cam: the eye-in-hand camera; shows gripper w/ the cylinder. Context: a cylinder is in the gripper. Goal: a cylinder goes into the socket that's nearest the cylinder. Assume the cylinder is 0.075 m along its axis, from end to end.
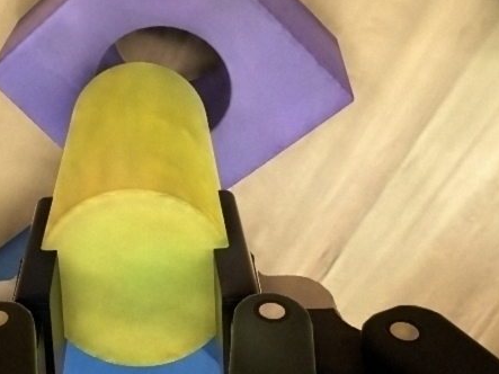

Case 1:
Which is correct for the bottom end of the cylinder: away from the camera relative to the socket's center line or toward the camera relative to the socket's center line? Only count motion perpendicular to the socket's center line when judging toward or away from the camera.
away

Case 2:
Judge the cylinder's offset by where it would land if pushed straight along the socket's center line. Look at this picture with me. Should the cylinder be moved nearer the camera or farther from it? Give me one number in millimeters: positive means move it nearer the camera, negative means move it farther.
+9.2 mm

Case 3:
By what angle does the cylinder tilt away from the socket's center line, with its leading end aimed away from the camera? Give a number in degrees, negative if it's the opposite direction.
9

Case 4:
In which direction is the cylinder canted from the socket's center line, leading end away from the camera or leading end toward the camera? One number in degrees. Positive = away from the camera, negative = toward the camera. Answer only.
9

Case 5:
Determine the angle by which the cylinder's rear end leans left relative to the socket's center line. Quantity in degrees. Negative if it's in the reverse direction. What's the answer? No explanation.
-4

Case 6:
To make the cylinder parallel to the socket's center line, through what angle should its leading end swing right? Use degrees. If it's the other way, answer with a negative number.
4

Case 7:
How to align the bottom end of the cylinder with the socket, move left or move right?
right

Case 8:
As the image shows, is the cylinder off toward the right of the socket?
No
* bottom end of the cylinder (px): x=138, y=125
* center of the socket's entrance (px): x=162, y=88
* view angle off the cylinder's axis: 23°
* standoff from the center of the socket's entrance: 7.1 mm
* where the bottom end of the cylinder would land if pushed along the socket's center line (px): x=141, y=112
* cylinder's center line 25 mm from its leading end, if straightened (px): x=128, y=176
